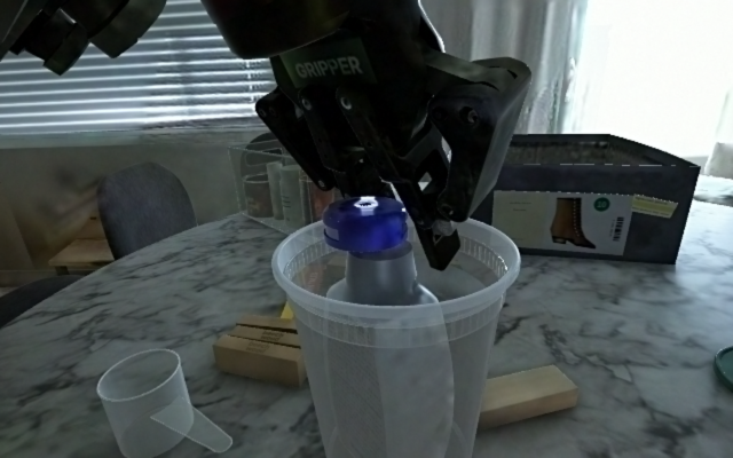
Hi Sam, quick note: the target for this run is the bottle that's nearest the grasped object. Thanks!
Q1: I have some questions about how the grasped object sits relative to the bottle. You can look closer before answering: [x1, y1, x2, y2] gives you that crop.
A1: [250, 150, 430, 330]
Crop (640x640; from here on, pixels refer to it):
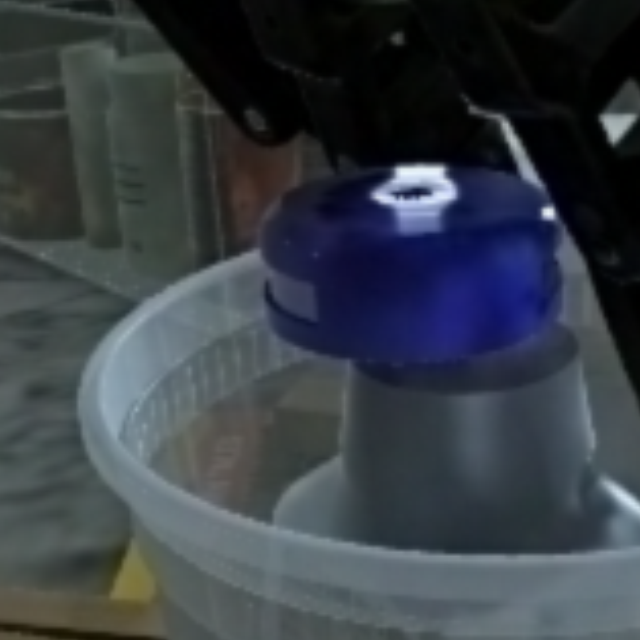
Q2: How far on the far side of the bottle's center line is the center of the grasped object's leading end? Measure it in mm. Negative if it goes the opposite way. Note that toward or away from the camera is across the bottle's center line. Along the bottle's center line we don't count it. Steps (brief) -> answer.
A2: Lower end at (413, 306), bottle at (462, 344)
Gap along the axis ≈ 3.4 mm
Pushed straight on, it lands at (414, 329)
Its miss has a component of 16.7 px further from the camera
Scale that way ≈ 2.9 px/mm
Offset = 16.7 / 2.9 = 5.8 mm
Final answer: 5.8
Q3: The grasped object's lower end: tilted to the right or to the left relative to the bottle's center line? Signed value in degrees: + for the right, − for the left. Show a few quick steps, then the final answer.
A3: Lower end at (413, 306)
10 mm back along its center line: (410, 235)
If it were straight, that would be at (410, 236)
The difference has a component of 0.3 px to the right
At about 7.55 px/mm, that's 0.3 / 7.55 = 0.0 mm
Its upper end leans asin(0.0 / 10) = 0° that way
Final answer: 0
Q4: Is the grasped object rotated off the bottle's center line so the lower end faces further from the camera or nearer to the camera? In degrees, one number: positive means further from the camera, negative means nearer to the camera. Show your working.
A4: Lower end at (413, 306)
10 mm back along its center line: (410, 235)
If it were straight, that would be at (410, 236)
The difference has a component of 0.4 px further from the camera
At about 2.39 px/mm, that's 0.4 / 2.39 = 0.2 mm
Its upper end leans asin(0.2 / 10) = 1° that way, so its lower end points nearer to the camera
Final answer: -1
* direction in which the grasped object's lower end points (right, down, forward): [0.04, 0.94, 0.33]
